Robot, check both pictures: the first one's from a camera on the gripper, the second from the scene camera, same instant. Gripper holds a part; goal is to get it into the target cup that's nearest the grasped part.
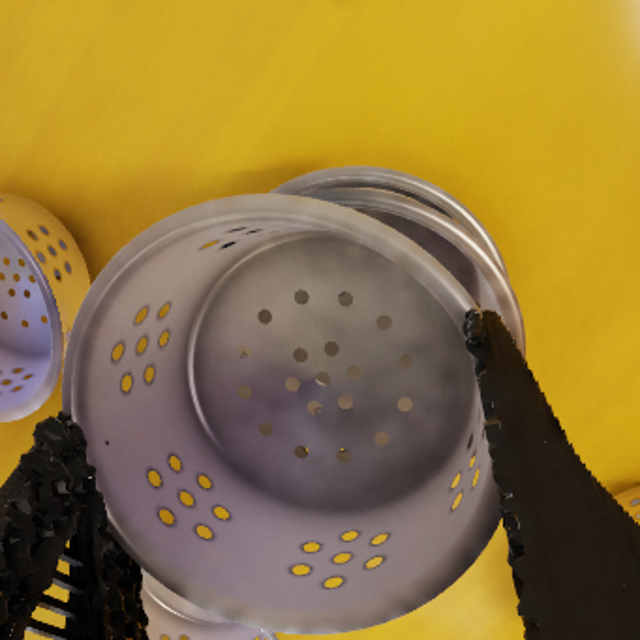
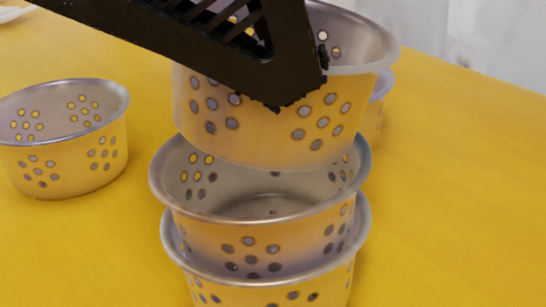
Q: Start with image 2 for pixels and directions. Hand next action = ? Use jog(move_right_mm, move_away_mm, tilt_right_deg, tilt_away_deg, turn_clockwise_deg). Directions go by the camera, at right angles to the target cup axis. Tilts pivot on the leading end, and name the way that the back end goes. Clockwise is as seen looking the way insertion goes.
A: jog(-2.0, -3.6, -13, -1, 0)
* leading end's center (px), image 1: [323, 378]
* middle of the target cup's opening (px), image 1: [348, 362]
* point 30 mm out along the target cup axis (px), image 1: [329, 438]
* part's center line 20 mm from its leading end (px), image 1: [295, 408]
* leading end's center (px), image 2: [262, 127]
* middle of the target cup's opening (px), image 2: [258, 155]
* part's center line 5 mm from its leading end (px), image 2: [264, 114]
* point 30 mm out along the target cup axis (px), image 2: [251, 72]
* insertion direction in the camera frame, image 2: [0.07, 0.86, 0.50]
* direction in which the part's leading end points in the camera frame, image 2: [-0.16, 0.86, 0.47]
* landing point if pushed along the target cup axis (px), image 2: [264, 150]
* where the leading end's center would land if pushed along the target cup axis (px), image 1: [329, 359]
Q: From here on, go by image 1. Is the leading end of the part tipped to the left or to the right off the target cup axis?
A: right
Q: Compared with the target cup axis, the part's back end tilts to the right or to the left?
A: left
